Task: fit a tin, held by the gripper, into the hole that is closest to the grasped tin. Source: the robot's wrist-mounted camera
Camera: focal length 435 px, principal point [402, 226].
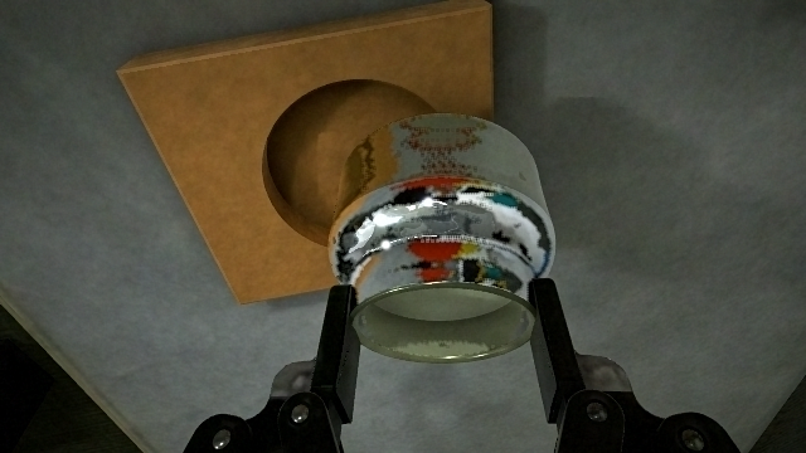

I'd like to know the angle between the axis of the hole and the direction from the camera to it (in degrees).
29
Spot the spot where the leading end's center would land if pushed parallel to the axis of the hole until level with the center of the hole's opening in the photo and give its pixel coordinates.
[430, 166]
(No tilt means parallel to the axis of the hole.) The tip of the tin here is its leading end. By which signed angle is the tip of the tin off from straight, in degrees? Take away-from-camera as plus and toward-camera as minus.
-16°
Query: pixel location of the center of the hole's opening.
[362, 176]
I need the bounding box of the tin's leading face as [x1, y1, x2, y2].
[343, 110, 534, 239]
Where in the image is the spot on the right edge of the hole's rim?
[457, 155]
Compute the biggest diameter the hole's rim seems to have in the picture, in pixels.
196
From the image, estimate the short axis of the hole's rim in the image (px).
172
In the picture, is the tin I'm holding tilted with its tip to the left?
No
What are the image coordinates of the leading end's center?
[437, 186]
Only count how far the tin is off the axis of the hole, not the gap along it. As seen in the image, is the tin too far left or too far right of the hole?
Too far right
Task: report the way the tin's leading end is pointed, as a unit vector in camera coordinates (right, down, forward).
[0.02, -0.80, 0.60]
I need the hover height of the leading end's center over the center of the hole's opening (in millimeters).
17
